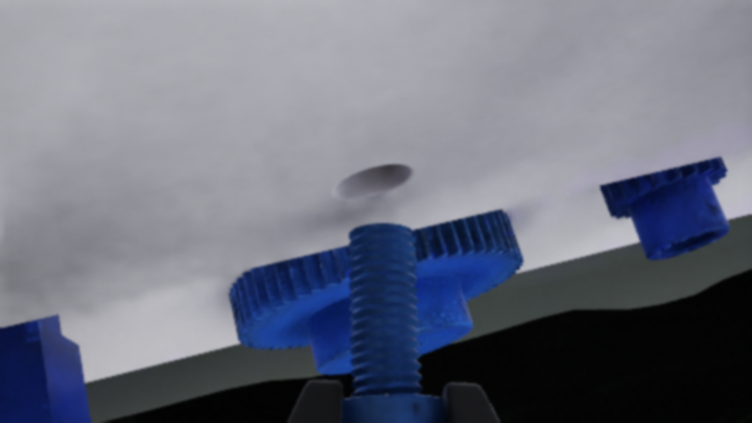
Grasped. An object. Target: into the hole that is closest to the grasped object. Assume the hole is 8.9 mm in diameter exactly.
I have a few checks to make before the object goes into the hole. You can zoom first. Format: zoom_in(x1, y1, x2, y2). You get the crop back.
zoom_in(240, 83, 580, 423)
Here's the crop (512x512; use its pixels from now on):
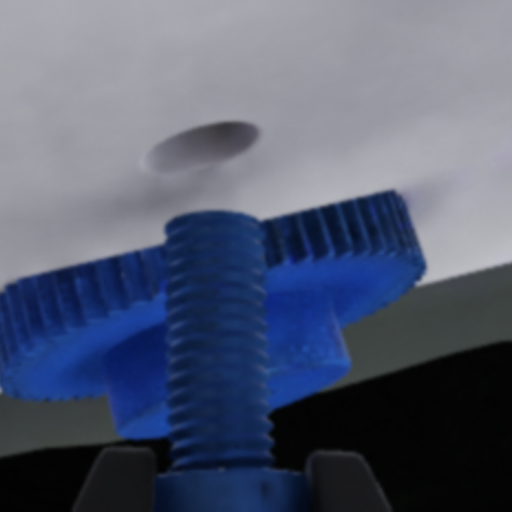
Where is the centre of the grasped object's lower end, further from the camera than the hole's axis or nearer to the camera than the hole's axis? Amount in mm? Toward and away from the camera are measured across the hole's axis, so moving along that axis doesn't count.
Further, 6.3 mm
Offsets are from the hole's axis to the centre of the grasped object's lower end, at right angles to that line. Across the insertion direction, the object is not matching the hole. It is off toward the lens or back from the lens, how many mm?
Back from the lens, 6.3 mm.
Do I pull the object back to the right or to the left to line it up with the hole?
right
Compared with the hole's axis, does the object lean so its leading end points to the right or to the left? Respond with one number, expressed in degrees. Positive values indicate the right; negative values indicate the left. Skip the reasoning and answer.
13.5
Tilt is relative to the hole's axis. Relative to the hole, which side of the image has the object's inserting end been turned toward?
Right
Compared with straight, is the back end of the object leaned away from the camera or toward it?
Toward the camera
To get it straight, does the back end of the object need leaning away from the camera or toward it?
Away from the camera
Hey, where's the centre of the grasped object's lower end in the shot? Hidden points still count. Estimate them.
(214, 226)
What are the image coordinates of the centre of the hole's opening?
(201, 151)
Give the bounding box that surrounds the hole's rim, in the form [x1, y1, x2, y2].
[144, 124, 256, 175]
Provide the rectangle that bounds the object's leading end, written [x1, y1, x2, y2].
[163, 210, 264, 241]
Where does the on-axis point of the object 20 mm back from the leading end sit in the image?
(223, 477)
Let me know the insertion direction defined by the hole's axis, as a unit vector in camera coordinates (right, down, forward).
[-0.27, -0.91, 0.31]
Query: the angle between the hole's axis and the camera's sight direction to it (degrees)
70.1 deg
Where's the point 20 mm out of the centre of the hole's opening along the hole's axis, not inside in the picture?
(274, 400)
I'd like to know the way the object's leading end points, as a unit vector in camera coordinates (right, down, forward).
[-0.03, -0.94, 0.33]
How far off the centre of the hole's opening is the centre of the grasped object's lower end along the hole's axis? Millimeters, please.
4.2 mm
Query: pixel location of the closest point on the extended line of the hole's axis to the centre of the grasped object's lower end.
(215, 201)
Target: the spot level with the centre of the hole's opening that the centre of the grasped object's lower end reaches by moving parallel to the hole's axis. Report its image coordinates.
(200, 178)
